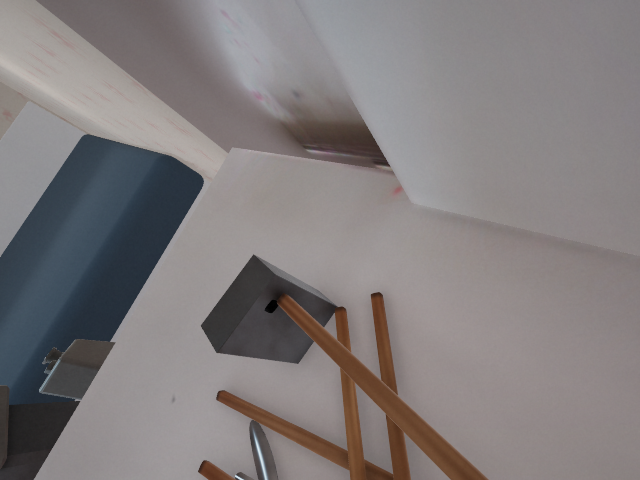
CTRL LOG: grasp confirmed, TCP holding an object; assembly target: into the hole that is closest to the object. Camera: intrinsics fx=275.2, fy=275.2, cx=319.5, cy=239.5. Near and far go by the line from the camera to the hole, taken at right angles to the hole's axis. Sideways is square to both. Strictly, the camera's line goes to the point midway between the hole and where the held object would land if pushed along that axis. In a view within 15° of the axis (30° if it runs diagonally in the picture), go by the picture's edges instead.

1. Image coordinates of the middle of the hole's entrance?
(272, 306)
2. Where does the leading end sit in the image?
(282, 299)
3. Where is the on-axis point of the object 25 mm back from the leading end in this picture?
(308, 323)
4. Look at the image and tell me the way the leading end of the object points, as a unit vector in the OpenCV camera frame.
[-0.63, -0.37, 0.69]
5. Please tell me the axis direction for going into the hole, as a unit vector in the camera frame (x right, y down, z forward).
[-0.64, -0.42, 0.65]
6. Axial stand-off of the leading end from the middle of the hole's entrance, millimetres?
1.2 mm
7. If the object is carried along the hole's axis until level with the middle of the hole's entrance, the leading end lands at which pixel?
(281, 298)
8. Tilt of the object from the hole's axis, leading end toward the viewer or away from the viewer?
away
